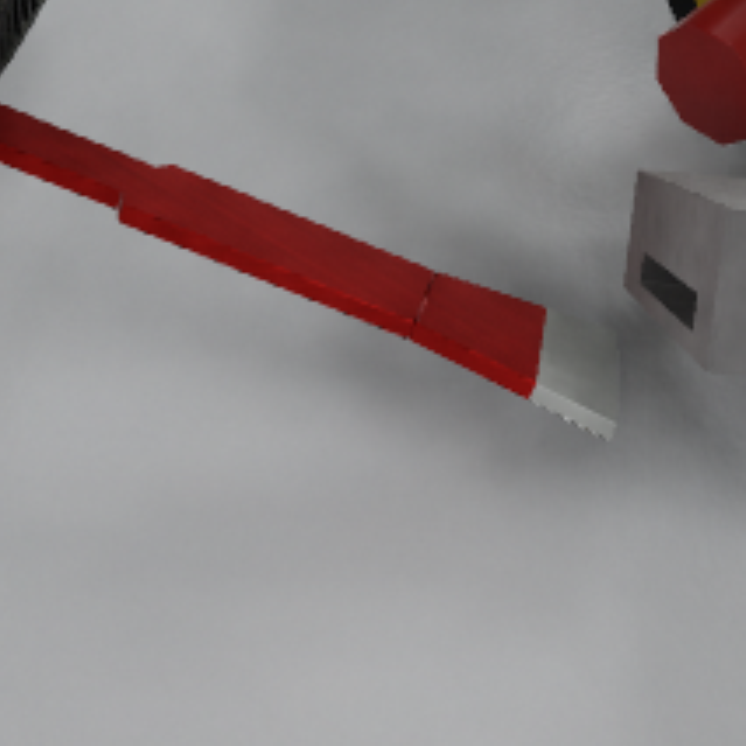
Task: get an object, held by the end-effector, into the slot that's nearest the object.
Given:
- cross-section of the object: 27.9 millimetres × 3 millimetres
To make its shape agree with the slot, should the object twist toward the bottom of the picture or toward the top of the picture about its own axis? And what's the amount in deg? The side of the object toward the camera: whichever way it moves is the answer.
15° up
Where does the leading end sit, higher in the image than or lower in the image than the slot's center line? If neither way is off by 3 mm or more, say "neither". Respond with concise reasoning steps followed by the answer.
Leading end at (614, 381), slot at (665, 287)
Gap along the axis ≈ 2.7 mm
Pushed straight in, it lands at (632, 383)
Its miss has a component of 97.3 px toward the bottom of the picture
Scale that way ≈ 7.23 px/mm
Offset = 97.3 / 7.23 = 13.5 mm
Answer: Lower
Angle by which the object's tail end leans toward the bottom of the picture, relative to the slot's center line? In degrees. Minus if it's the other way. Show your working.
Leading end at (614, 381)
50 mm back along its center line: (293, 251)
If it were straight, that would be at (267, 356)
The difference has a component of 106.6 px toward the top of the picture
At about 7.02 px/mm, that's 106.6 / 7.02 = 15.2 mm
Its tail end leans asin(15.2 / 50) = 18° that way, so its leading end points toward the bottom of the picture
Answer: -18
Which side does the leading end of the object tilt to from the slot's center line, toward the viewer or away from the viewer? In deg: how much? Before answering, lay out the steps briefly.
If it were straight, the object would be seen about 78° from end-on
It's seen about 78° from end-on
Its tail end leans 78 - 78 = 0°
Answer: 0°
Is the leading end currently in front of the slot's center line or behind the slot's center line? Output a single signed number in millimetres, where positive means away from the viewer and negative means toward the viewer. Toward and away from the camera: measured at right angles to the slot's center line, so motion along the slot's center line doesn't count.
15.1
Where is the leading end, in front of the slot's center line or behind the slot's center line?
Behind
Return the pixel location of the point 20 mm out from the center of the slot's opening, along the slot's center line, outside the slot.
(515, 275)
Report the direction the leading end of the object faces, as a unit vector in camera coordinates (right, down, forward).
[0.92, 0.38, 0.04]
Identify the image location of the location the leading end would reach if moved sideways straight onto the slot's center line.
(645, 286)
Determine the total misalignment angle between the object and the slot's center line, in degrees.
18
